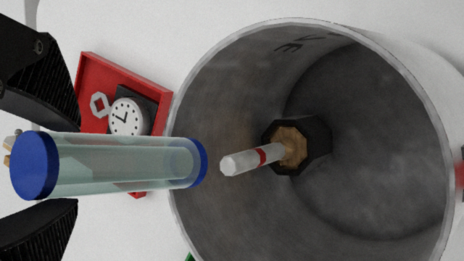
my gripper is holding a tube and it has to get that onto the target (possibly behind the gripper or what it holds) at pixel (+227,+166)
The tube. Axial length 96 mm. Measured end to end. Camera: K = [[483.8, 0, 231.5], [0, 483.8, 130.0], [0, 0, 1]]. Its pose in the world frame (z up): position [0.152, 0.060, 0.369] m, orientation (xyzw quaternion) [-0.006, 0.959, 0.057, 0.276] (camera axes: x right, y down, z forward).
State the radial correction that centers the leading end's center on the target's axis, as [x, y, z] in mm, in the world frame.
[-6.8, 6.7, 0.0]

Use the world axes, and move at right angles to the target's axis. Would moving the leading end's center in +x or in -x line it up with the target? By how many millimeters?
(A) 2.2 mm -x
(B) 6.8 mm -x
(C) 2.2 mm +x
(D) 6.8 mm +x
B

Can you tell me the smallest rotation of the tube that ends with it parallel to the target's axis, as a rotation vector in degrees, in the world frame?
[-8, -5, 0]

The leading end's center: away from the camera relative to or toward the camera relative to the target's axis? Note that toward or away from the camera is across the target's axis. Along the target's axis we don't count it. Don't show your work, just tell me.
away

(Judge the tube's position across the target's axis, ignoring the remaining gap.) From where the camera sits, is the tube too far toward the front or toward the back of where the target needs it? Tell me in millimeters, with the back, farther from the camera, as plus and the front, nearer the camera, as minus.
+4.4 mm

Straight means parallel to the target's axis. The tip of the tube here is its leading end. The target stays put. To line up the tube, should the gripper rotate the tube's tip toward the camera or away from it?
Rotate the tip 2° away from the camera.

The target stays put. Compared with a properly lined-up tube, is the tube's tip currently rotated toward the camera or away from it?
The tip is rotated 2° toward the camera.

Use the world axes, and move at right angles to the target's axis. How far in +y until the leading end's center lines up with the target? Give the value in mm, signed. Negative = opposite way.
6.7

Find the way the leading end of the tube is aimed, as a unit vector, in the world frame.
[-0.08, 0.14, -0.99]

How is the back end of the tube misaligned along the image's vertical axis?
Tilted up
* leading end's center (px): [188, 162]
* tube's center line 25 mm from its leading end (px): [156, 163]
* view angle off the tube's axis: 42°
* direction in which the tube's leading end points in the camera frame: [0.60, 0.04, 0.80]
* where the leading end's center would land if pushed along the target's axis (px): [217, 154]
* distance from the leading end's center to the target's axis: 9.5 mm
